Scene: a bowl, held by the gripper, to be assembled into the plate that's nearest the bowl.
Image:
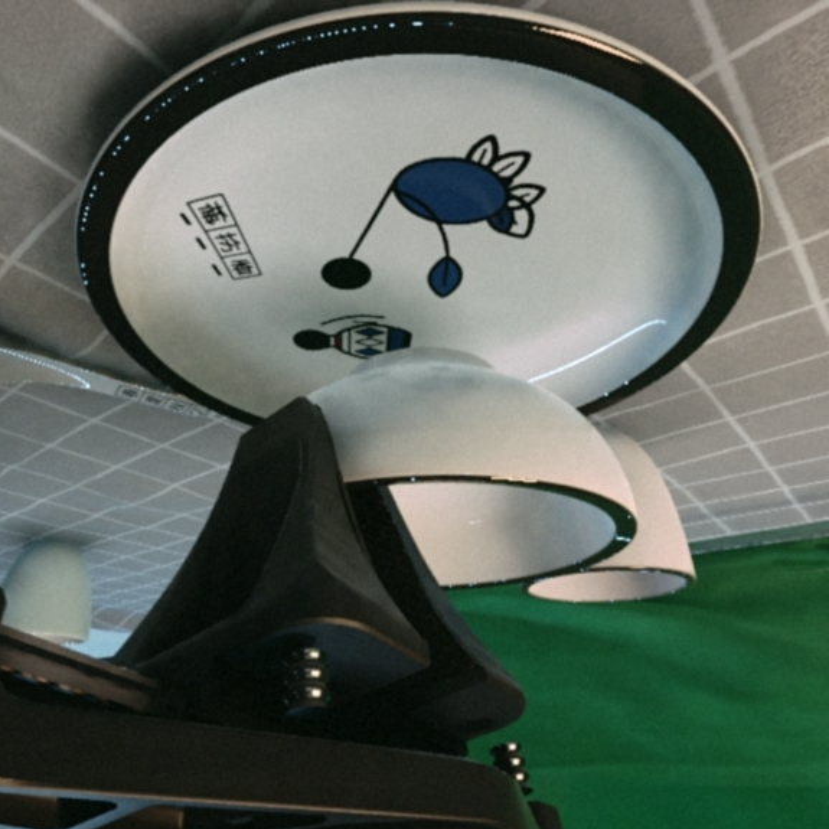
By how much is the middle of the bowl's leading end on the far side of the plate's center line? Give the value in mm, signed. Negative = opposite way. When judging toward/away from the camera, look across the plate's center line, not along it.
14
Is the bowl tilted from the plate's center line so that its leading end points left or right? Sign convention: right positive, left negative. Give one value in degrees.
-1
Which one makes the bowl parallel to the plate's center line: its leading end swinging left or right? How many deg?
1° right
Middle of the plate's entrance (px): [405, 327]
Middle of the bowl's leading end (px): [420, 389]
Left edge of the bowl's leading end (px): [341, 393]
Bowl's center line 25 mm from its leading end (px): [424, 461]
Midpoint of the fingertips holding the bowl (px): [299, 445]
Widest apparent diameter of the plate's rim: 638 px
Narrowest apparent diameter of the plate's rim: 397 px
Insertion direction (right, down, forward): [0.01, -0.92, 0.38]
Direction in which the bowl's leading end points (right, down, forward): [-0.01, -0.92, 0.40]
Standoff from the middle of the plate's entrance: 14 mm
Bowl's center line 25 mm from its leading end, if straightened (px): [422, 462]
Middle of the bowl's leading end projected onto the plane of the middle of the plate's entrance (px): [420, 351]
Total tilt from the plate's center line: 1°
